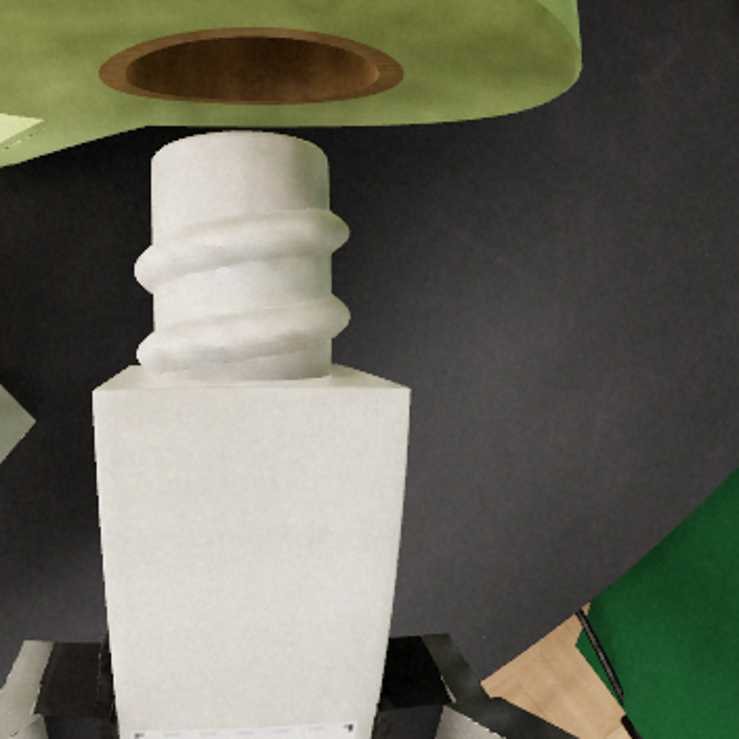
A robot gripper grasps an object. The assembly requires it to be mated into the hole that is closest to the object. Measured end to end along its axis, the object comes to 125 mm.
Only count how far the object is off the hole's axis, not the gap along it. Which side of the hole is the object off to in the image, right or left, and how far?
Left, 2 mm
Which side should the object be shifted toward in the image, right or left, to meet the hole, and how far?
Right, 2 mm
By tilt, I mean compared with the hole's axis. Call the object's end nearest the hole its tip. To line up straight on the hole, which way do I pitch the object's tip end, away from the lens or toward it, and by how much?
Toward the lens, 8°
